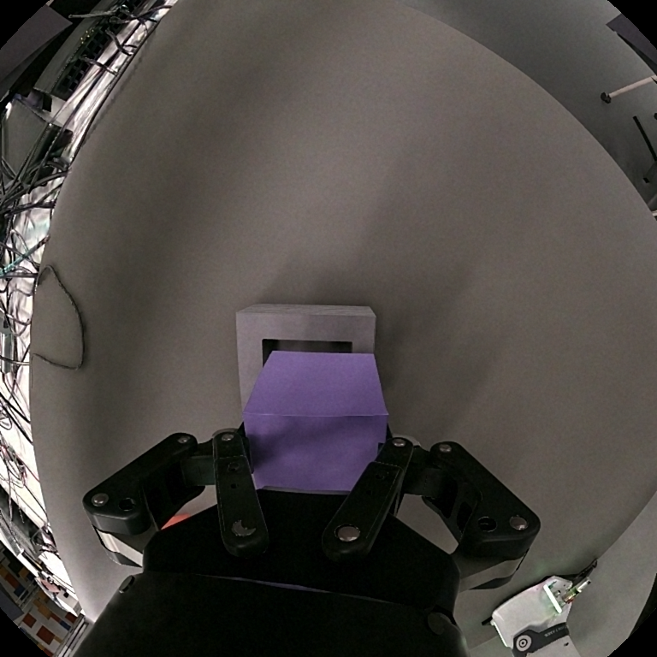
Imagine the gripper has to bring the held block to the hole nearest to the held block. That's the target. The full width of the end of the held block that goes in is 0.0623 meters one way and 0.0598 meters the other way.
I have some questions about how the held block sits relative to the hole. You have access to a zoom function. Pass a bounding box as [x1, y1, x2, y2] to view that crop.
[220, 300, 440, 520]
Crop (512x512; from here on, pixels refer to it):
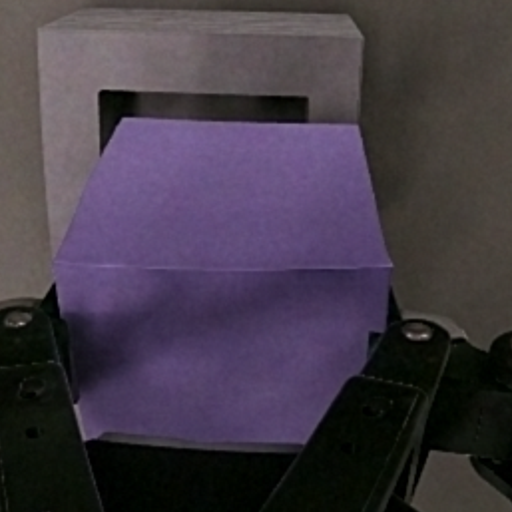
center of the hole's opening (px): (202, 190)
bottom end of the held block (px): (240, 220)
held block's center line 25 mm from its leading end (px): (233, 275)
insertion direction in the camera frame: [0.05, -0.20, 0.98]
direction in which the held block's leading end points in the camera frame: [0.05, -0.32, 0.95]
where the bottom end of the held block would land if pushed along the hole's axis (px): (245, 188)
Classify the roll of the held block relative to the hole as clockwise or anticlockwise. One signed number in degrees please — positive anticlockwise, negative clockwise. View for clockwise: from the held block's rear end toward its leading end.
0
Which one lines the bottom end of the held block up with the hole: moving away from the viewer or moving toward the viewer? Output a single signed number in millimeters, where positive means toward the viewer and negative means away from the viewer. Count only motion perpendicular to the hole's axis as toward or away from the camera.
-4
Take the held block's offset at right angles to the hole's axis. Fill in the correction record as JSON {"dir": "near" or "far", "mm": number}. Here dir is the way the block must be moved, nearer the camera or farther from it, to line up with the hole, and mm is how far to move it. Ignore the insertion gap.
{"dir": "far", "mm": 4}
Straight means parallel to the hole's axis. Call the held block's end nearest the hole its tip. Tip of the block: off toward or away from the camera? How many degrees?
Toward, 7°
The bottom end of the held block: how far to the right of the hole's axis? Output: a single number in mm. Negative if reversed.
+12
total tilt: 7 degrees
